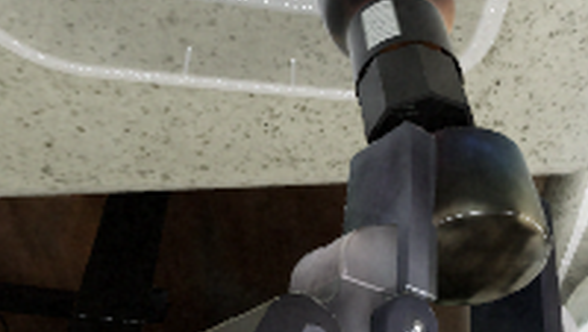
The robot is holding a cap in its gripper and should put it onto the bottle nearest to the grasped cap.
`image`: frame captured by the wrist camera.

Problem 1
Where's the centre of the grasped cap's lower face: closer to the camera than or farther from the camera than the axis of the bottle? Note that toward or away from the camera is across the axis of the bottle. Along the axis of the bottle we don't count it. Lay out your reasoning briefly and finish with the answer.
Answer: Leading end at x=456, y=178, bottle at x=424, y=138
Gap along the axis ≈ 11.9 mm
Pushed straight on, it lands at x=445, y=145
Its miss has a component of 12.6 px farther from the camera
Scale that way ≈ 2.98 px/mm
Offset = 12.6 / 2.98 = 4.2 mm
Answer: Farther
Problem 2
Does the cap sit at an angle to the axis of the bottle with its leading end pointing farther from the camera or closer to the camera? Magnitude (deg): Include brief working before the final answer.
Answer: If it were straight, the cap would be seen about 46° from end-on
It's seen about 48° from end-on
Its tail end leans 48 - 46 = 2° farther from the camera, so its leading end points closer to the camera
Answer: 2 degrees closer
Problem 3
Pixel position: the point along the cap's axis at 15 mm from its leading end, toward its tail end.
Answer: x=468, y=227
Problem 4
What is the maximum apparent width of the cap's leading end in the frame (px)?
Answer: 143
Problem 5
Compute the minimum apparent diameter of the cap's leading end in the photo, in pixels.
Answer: 96
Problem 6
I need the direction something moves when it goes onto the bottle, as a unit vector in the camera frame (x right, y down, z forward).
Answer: [-0.21, -0.64, 0.74]
